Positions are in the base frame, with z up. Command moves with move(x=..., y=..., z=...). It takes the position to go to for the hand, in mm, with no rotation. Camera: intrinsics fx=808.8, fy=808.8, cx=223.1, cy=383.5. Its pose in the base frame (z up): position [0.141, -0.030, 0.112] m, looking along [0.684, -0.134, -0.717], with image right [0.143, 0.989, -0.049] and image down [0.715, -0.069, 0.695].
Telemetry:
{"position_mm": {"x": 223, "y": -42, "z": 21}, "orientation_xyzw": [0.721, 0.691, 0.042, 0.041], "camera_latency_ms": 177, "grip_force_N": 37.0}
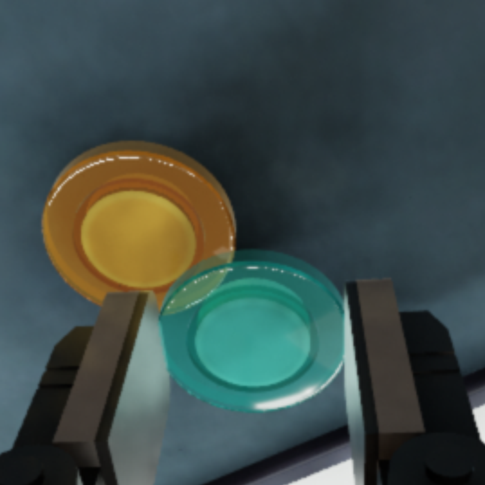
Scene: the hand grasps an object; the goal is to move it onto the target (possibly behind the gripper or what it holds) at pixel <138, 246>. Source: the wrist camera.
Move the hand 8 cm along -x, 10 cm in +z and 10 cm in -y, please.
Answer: move(x=143, y=-142, z=121)

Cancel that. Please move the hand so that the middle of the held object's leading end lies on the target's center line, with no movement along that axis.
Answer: move(x=209, y=-59, z=21)
